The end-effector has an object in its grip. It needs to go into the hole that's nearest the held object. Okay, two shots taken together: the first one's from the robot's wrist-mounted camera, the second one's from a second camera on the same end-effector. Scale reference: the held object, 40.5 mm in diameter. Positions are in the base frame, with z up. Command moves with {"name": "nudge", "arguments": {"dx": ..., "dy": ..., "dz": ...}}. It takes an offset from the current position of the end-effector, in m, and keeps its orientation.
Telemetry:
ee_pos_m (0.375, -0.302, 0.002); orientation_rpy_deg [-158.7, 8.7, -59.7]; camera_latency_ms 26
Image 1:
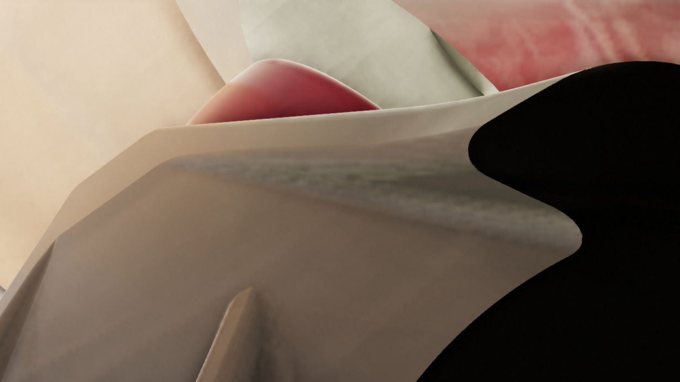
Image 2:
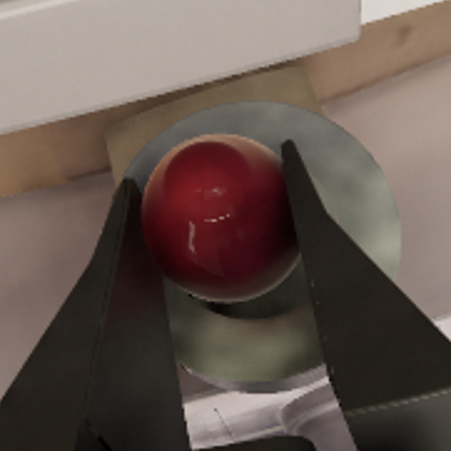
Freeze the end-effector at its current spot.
{"name": "nudge", "arguments": {"dx": 0.000, "dy": 0.000, "dz": 0.000}}
